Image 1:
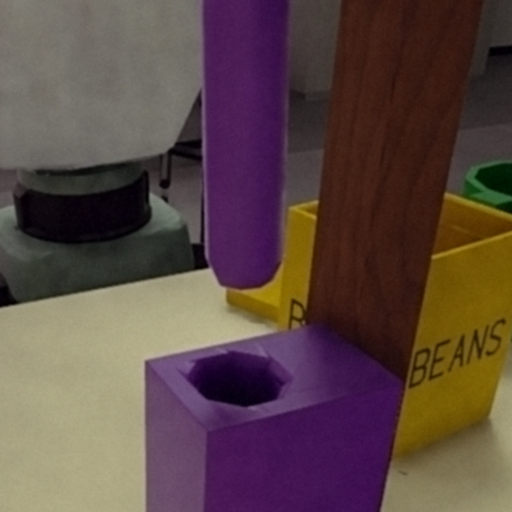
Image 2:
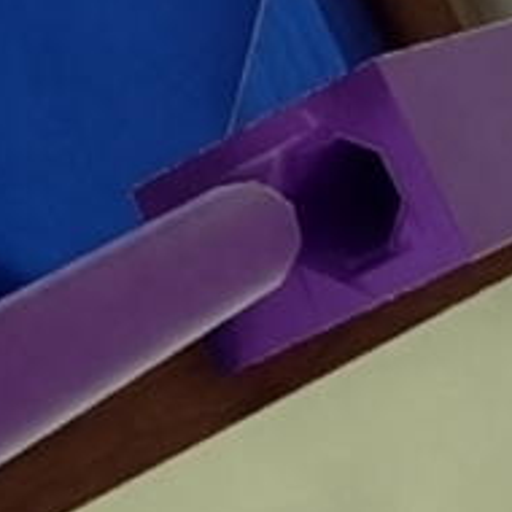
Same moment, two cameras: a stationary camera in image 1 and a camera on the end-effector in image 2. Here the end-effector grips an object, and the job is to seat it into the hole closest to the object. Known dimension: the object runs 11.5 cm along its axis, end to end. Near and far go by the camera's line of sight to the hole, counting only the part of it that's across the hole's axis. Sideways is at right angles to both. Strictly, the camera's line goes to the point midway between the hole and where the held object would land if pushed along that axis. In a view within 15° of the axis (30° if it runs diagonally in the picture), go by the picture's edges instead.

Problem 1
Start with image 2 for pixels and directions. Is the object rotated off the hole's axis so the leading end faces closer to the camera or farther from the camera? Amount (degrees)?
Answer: 2 deg farther
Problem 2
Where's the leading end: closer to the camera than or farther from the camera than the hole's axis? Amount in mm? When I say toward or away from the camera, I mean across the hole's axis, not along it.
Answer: 0.4 mm closer
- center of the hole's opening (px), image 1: (239, 377)
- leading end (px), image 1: (244, 281)
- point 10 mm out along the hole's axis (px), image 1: (244, 310)
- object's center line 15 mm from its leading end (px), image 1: (244, 158)
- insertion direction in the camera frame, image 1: [0.00, 0.83, 0.56]
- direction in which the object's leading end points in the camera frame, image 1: [0.05, 0.86, 0.51]
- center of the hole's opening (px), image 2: (335, 202)
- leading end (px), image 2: (263, 226)
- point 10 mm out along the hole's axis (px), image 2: (284, 223)
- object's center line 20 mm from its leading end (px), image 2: (154, 290)
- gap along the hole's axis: 14.3 mm
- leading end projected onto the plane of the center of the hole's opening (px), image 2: (338, 197)
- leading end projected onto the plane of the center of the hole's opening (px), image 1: (237, 379)
